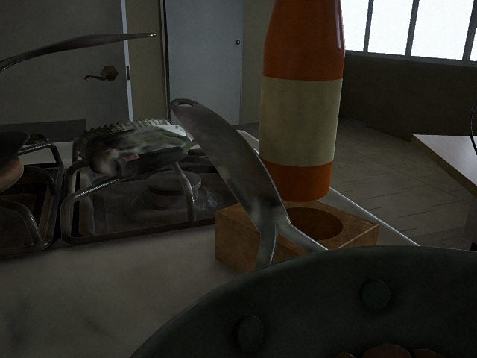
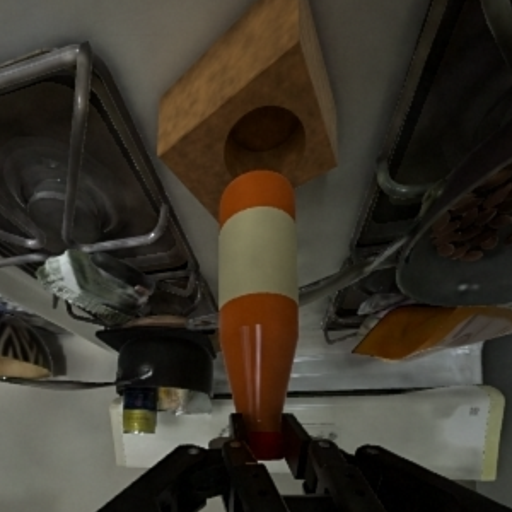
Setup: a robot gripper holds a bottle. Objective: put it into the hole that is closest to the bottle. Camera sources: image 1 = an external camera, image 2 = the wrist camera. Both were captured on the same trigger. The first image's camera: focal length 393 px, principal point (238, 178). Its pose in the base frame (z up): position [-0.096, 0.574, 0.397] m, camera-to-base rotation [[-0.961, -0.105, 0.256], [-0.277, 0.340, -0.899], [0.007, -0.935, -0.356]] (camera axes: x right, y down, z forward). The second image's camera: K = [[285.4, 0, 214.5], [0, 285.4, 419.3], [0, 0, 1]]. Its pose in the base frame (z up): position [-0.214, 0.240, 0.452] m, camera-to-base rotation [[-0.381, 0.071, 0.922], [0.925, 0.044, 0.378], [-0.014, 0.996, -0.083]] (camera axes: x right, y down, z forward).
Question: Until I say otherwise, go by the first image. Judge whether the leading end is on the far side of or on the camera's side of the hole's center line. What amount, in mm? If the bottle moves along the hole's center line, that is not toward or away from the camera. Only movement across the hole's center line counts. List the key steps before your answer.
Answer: The first image: leading end at (292, 189), hole at (305, 222)
The second image: leading end at (256, 202), hole at (263, 153)
Let g be the gap along the axis, d the offset away from the first image's camera, and s the offset to the right in the first image
s ≈ -10.4 mm
In the first image it looks 21.2 mm out along the axis: 0.89 g + 0.45 d + 0.01 s = 21.2
In the second image it looks -4.7 mm across the axis (right is positive): -0.9 d + 0.44 s = -4.7
Solving: g = 23.9 mm, d = 0.1 mm
Answer: 0.1 mm to the far side
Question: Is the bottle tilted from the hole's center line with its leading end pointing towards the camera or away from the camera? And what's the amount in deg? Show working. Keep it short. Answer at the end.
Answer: If it were straight, the bottle would be seen about 68° from end-on
It's seen about 67° from end-on
Its back end leans 68 - 67 = 1° towards the camera, so its leading end points away from the camera
Answer: 1° away
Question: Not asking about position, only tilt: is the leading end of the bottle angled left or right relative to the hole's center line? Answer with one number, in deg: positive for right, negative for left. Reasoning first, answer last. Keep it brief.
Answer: Leading end at (292, 189)
50 mm back along its center line: (298, 116)
If it were straight, that would be at (297, 116)
The difference has a component of 1.3 px right
At about 1.61 px/mm, that's 1.3 / 1.61 = 0.8 mm
Its back end leans asin(0.8 / 50) = 1° that way, so its leading end points left
Answer: -1
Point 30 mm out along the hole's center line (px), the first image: (308, 182)
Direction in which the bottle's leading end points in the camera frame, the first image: [-0.02, 0.93, 0.36]
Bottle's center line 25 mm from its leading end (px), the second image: (257, 238)
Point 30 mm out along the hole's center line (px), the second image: (263, 198)
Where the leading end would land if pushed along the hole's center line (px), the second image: (256, 168)
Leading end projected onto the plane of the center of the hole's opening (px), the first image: (290, 221)
